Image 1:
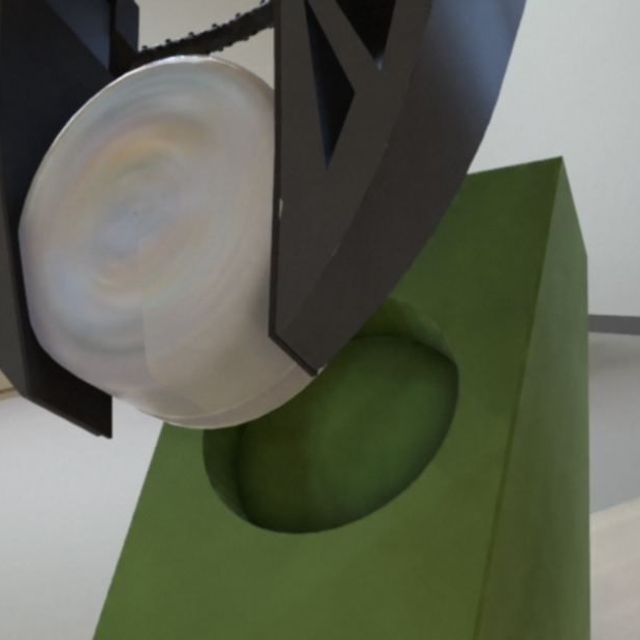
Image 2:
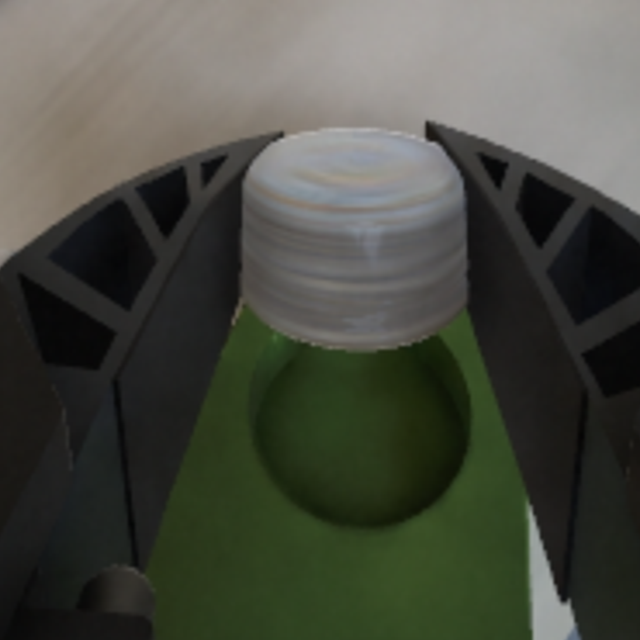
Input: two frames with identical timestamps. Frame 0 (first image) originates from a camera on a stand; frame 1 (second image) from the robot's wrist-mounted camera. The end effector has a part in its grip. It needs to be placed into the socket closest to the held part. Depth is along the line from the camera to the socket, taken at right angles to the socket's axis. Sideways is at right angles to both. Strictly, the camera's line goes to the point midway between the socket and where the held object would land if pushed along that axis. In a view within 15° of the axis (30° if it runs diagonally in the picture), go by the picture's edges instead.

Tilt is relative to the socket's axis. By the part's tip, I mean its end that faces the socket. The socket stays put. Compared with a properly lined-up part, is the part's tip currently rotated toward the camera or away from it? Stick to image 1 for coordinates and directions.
The tip is rotated 15° away from the camera.

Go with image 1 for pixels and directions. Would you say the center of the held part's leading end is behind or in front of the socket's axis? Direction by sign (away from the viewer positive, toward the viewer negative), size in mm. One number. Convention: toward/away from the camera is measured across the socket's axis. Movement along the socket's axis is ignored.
0.3

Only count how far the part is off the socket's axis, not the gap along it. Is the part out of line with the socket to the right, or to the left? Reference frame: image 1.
right

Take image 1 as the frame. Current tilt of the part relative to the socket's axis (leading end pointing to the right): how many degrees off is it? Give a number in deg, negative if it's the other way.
9
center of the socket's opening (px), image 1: (319, 408)
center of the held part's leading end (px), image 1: (224, 279)
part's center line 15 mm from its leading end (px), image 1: (163, 234)
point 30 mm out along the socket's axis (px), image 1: (232, 298)
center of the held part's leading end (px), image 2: (354, 273)
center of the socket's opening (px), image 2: (358, 393)
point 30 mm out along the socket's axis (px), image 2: (356, 283)
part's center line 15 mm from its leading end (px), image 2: (353, 192)
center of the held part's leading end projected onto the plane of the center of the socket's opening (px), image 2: (355, 396)
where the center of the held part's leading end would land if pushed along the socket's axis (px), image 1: (322, 404)

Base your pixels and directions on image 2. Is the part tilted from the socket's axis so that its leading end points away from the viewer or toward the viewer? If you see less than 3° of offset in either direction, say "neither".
toward
